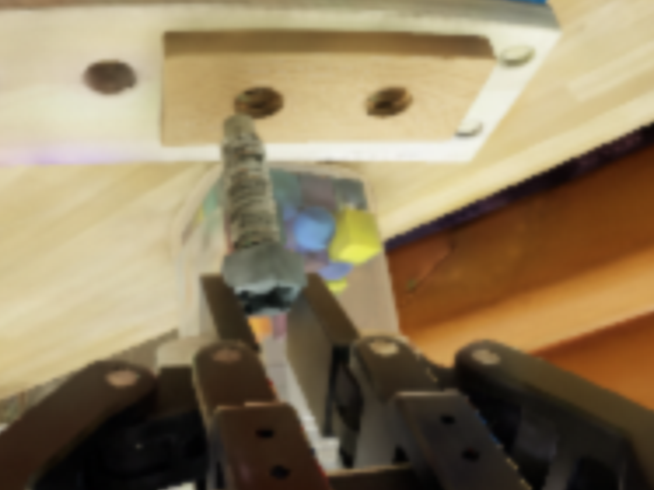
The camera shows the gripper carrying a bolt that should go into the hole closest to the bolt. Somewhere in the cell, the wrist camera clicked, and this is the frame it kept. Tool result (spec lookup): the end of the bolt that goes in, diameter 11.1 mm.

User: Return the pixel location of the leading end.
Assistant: (238, 122)
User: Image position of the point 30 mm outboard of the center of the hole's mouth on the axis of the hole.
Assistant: (274, 204)
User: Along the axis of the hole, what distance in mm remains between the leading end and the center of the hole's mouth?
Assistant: 5.6 mm
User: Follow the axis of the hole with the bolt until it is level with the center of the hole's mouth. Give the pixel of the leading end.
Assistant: (235, 105)
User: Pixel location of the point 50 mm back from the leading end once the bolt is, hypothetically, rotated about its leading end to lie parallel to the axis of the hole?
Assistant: (263, 304)
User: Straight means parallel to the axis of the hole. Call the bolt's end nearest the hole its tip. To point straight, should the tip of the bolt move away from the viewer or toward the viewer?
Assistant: toward
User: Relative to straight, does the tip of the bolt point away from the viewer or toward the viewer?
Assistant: away
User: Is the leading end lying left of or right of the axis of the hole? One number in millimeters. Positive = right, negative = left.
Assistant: -6.0
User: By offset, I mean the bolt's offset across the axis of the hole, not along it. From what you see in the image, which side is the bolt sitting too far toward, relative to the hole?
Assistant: The left
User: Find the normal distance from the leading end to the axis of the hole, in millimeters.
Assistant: 6.1 mm
